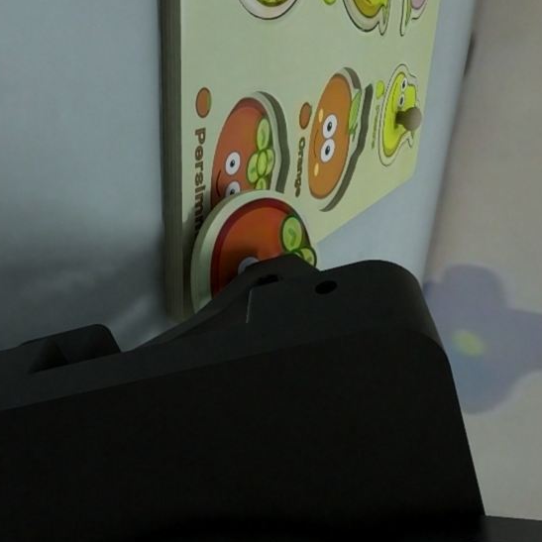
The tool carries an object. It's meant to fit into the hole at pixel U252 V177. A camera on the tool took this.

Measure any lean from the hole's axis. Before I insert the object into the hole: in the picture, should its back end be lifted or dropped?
Dropped

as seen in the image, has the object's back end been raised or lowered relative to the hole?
it's been raised.

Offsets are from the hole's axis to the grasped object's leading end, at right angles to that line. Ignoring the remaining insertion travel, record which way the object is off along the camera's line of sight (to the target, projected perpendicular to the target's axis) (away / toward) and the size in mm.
Toward, 6.2 mm

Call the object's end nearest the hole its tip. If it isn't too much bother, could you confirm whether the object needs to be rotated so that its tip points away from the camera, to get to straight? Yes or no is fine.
No

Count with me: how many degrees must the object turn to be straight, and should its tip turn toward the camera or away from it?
22 degrees, toward the camera.

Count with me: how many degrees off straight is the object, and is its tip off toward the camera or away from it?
22 degrees, away from the camera.

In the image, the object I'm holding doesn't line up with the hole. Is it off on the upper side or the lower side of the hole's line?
lower
